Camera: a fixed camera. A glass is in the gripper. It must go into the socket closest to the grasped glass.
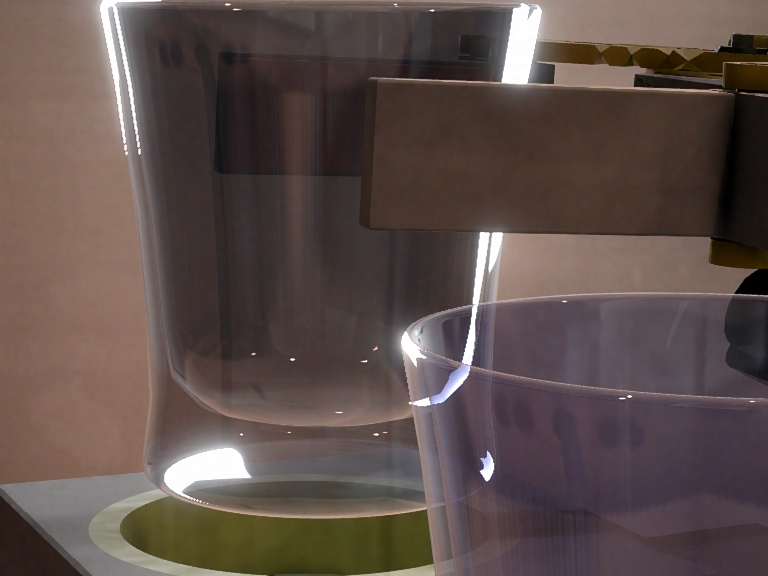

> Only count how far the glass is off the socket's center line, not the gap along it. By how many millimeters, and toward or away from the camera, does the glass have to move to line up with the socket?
13.3 mm toward the camera.

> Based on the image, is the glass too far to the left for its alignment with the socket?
No

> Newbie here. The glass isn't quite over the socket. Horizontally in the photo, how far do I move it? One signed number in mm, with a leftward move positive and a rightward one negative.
+2.2 mm

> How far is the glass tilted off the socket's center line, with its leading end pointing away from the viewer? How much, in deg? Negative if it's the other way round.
0

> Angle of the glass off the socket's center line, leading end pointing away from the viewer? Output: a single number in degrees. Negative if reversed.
0
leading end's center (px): (319,476)
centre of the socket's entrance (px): (306,524)
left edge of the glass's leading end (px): (145,475)
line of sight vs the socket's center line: 75°
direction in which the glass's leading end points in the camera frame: [-0.01, 0.99, 0.15]

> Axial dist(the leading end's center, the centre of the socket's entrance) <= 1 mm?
no
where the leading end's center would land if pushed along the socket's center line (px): (319,505)
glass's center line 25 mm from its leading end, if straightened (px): (320,338)
